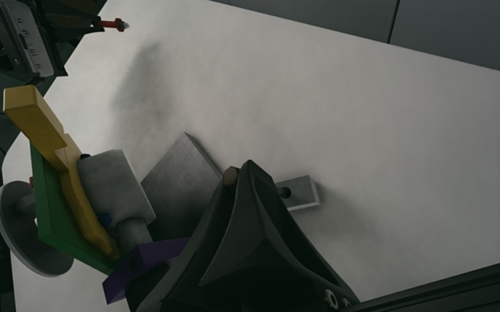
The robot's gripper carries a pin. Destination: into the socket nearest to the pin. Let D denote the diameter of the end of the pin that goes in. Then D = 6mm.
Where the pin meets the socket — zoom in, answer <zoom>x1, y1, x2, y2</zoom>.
<zoom>230, 140, 330, 240</zoom>
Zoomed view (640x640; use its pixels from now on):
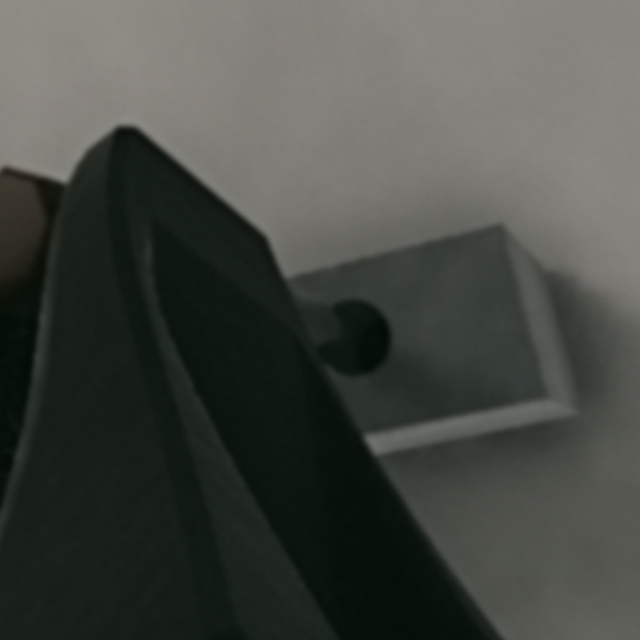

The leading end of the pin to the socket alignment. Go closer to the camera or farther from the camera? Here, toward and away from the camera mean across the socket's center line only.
Closer

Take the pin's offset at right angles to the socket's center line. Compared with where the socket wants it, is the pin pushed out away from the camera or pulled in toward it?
Pushed out

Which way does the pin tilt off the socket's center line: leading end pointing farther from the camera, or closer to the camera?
Closer

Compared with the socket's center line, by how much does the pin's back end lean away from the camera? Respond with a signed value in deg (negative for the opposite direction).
12

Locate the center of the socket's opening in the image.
(352, 337)

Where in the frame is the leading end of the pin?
(334, 329)

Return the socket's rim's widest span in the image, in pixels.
78 px

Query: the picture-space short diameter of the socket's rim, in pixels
75 px

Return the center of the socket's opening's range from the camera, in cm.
16.0 cm

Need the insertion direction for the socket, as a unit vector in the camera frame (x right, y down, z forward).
[0.43, 0.26, 0.87]

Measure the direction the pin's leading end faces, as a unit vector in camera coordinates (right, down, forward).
[0.61, 0.27, 0.75]

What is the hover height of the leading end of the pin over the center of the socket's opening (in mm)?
3 mm

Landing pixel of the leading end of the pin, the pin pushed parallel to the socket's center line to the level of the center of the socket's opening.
(341, 331)
